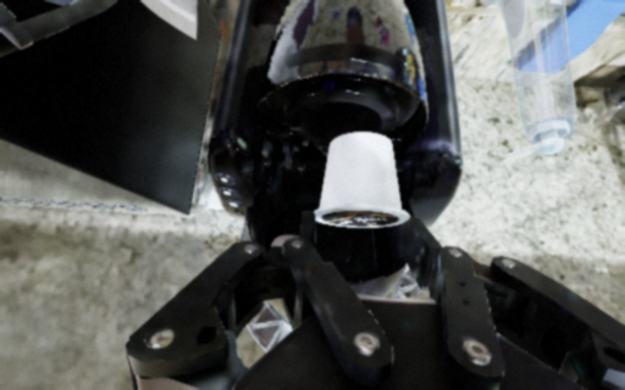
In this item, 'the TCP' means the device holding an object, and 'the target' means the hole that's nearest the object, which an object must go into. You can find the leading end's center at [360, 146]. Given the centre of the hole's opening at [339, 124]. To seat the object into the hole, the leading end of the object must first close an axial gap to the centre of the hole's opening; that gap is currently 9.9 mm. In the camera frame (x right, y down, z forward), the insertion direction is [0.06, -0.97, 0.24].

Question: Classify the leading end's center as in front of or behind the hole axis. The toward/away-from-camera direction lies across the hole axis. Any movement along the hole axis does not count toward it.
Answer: Behind
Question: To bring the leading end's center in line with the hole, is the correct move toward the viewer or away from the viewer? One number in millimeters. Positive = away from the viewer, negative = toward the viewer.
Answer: -8.2
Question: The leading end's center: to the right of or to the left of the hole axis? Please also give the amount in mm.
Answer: 12.3 mm right
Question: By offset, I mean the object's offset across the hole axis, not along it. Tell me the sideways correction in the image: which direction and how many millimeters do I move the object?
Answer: Left, 12.3 mm
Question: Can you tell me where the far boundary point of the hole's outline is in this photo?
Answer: [340, 141]
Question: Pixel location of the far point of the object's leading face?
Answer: [359, 158]
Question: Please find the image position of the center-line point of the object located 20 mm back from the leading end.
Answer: [360, 179]
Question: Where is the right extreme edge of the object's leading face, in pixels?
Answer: [392, 146]
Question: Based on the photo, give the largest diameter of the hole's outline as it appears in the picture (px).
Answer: 83
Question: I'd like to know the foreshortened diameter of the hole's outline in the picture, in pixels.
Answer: 39
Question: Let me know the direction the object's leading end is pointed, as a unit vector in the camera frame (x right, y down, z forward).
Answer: [0.05, -0.96, 0.27]
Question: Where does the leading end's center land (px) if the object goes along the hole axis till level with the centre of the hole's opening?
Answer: [360, 131]
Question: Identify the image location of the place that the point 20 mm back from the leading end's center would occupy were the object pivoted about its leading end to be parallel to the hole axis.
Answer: [359, 179]
